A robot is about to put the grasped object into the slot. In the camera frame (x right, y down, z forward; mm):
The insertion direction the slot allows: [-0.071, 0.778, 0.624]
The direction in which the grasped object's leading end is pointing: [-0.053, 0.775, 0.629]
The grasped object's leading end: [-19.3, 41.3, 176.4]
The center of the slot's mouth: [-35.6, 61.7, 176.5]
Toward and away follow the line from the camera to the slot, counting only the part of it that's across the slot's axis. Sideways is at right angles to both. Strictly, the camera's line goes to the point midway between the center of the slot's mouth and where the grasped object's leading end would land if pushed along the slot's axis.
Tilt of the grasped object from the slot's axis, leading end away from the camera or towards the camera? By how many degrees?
0°
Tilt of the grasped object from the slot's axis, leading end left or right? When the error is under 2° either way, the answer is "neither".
neither
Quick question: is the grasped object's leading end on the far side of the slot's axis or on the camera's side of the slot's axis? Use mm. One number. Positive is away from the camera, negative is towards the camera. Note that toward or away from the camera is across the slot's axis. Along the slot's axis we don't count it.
10
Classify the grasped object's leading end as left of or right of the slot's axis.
Right
